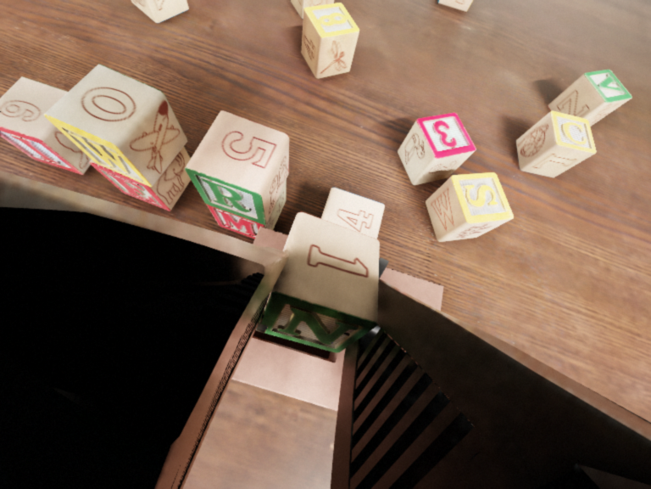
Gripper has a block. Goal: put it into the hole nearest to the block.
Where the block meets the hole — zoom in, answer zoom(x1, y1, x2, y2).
zoom(220, 220, 410, 410)
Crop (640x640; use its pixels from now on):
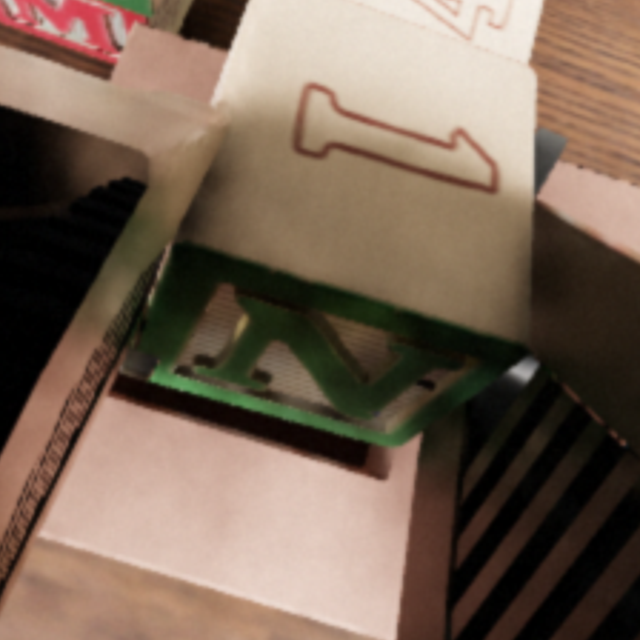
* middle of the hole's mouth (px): [287, 283]
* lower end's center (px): [291, 280]
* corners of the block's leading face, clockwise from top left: [200, 132], [426, 206], [397, 451], [119, 374]
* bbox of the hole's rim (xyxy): [89, 103, 461, 482]
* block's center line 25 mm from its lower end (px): [369, 167]
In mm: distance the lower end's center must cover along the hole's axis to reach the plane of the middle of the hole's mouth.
Unclear when looking along the axis: probably 5 to 17 mm. A side view would settle it.
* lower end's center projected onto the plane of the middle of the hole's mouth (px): [286, 288]
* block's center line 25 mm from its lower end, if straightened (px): [314, 246]
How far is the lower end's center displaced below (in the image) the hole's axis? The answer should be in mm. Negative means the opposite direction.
+0.6
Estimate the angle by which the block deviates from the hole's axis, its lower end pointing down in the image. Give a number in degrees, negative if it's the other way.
+17.3
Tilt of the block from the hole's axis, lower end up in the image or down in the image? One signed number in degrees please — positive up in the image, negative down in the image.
-17.3
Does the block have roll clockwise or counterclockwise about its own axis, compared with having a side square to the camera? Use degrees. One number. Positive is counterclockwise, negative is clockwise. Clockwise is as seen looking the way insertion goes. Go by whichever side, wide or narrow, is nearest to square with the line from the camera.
+20.3
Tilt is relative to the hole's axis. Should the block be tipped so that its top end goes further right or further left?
left
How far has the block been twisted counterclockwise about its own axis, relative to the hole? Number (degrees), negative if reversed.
+2.8
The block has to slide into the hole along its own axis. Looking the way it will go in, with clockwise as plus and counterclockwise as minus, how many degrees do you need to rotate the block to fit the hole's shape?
+2.8°
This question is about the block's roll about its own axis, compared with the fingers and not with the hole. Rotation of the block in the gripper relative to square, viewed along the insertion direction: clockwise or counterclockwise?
Counterclockwise
